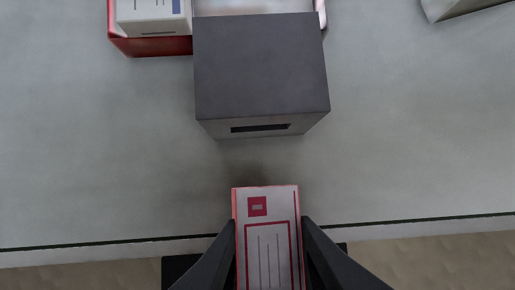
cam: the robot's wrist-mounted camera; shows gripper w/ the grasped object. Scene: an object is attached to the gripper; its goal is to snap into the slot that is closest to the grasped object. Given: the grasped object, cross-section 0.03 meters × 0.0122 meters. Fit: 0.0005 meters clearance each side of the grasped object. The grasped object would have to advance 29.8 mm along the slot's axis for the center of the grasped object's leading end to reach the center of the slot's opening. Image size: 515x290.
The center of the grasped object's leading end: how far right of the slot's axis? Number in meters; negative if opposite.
0.000
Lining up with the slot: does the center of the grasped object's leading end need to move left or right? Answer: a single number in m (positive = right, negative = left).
0.000
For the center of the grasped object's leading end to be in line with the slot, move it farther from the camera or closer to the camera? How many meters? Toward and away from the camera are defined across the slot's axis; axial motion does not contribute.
Can't tell exactly from this view: somewhere between 0.000 m and 0.011 m farther. I'd look again from closer, or from another side.
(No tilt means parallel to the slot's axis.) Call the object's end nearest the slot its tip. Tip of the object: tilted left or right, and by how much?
Right by 2°
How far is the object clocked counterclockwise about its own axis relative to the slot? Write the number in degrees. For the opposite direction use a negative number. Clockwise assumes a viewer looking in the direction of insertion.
-11
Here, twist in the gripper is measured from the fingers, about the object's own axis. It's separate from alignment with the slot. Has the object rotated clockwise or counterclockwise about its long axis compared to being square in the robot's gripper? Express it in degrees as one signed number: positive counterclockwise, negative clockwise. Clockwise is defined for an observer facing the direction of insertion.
-15
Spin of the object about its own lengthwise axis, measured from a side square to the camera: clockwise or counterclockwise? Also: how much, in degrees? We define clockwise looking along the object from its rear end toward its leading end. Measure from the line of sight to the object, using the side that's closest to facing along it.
Clockwise, 15 degrees
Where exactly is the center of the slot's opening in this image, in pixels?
(259, 128)
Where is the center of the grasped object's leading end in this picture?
(264, 186)
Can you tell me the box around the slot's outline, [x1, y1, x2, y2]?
[229, 123, 291, 132]
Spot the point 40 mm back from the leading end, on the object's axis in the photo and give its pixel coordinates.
(268, 276)
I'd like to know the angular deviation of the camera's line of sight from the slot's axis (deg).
77 degrees
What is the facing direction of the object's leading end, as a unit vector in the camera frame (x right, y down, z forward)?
[-0.05, -0.99, 0.14]
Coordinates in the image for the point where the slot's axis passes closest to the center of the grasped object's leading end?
(264, 186)
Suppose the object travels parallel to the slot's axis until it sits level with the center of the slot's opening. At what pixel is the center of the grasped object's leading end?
(259, 125)
